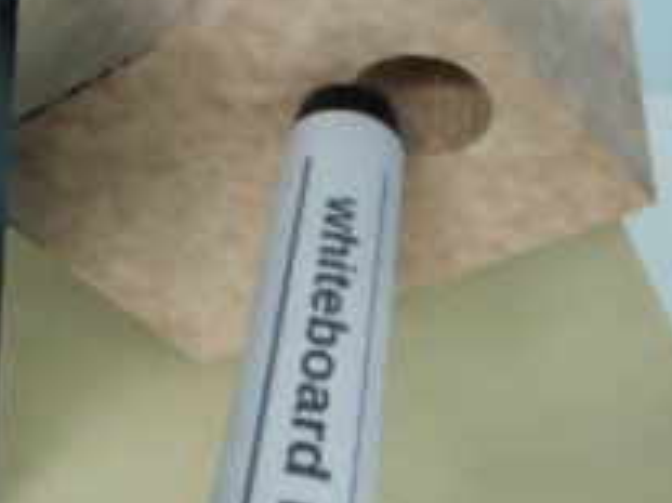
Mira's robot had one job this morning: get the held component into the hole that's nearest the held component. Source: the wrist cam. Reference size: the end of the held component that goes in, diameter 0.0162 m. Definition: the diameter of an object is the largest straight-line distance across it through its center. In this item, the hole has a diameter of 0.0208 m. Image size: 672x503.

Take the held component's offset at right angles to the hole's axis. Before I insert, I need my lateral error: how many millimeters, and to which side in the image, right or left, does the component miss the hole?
9.7 mm, left
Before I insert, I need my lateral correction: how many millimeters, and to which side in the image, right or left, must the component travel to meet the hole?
9.7 mm, right
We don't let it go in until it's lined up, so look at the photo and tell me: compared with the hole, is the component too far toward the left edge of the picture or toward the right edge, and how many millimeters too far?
Toward the left edge, 9.7 mm
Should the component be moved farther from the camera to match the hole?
No
